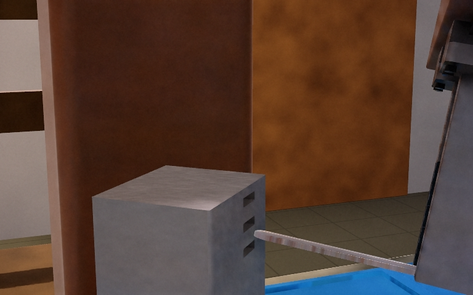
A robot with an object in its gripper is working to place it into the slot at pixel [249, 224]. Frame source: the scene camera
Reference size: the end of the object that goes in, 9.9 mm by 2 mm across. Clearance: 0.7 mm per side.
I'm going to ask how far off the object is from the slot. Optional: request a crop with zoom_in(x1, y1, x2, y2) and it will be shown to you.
zoom_in(230, 170, 340, 280)
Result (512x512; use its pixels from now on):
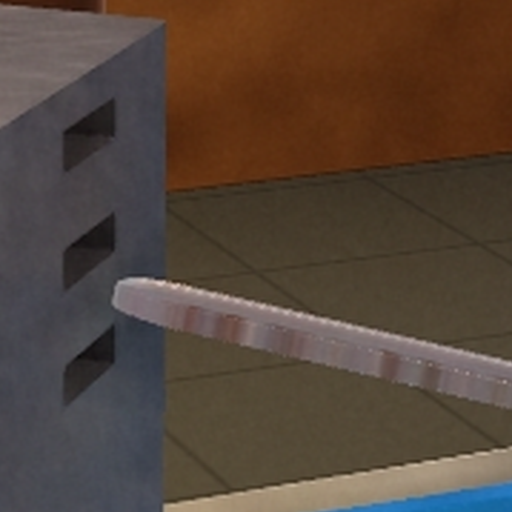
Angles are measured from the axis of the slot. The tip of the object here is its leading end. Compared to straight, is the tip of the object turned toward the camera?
Yes
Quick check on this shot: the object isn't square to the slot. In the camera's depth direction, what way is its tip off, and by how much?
Toward the camera, 9.4°
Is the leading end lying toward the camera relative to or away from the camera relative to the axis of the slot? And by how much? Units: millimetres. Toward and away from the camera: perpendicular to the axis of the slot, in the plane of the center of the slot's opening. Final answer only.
away, 2.3 mm
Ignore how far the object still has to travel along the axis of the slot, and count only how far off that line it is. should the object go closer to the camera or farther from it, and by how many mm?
closer to the camera, 2.3 mm
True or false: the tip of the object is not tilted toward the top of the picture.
False
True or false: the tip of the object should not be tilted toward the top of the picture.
True
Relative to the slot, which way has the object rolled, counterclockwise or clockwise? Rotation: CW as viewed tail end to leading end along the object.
clockwise
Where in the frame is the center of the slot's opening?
[90, 250]
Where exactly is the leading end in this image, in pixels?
[115, 291]
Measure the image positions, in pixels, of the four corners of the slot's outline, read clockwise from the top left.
[63, 250], [115, 210], [115, 250], [63, 292]
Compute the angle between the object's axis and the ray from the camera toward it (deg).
79.7 deg
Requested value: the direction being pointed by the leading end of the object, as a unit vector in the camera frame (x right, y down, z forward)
[-0.95, -0.19, 0.23]
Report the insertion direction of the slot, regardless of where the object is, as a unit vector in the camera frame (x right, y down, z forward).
[-0.92, -0.07, 0.38]
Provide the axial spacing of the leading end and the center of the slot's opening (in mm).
1.7 mm
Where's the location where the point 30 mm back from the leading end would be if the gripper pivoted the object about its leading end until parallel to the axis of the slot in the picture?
[478, 337]
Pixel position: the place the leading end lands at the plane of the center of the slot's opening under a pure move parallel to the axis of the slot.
[95, 288]
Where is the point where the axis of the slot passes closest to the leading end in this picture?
[110, 253]
